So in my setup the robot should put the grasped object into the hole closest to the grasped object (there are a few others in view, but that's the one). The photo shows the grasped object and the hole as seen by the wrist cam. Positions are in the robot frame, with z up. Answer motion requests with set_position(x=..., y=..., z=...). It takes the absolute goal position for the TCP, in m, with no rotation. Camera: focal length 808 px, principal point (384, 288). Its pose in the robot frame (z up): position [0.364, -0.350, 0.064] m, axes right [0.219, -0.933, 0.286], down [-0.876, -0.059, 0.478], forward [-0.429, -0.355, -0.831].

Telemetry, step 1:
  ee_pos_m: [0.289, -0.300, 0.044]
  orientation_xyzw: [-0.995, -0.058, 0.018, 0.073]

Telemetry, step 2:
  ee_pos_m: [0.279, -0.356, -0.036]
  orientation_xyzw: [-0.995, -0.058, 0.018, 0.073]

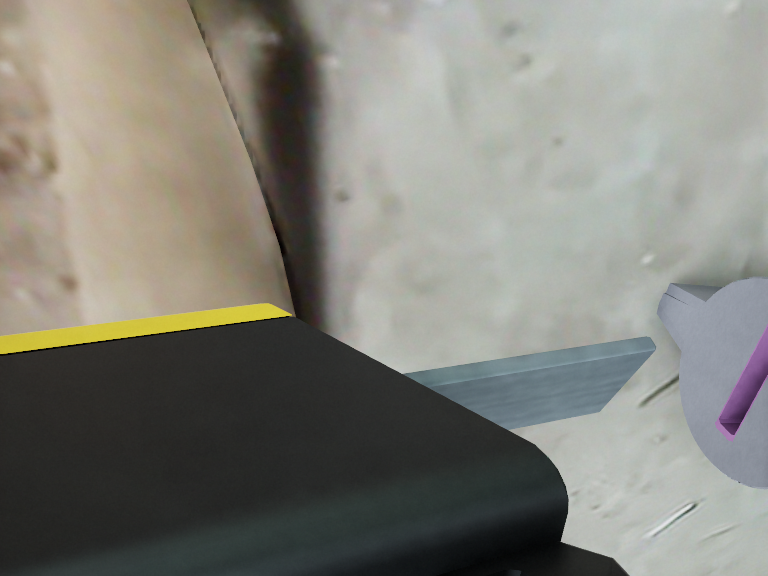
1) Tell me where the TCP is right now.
[0.279, -0.356, -0.036]
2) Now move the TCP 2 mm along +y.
set_position(x=0.279, y=-0.354, z=-0.036)
